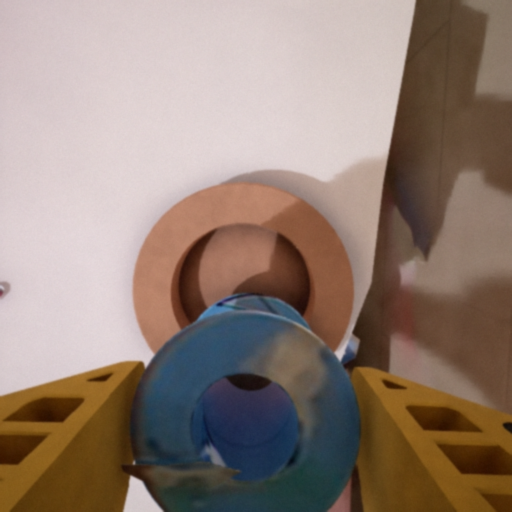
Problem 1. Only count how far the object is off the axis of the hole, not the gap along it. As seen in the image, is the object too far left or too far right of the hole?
Too far right
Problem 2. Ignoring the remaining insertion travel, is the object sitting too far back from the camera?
Yes.
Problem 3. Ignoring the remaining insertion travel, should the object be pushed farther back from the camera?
No.
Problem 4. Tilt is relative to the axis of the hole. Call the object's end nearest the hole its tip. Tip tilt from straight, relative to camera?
9.6° away from the camera.
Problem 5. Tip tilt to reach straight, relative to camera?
9.6° toward the camera.
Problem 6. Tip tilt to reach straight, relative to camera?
9.6° toward the camera.
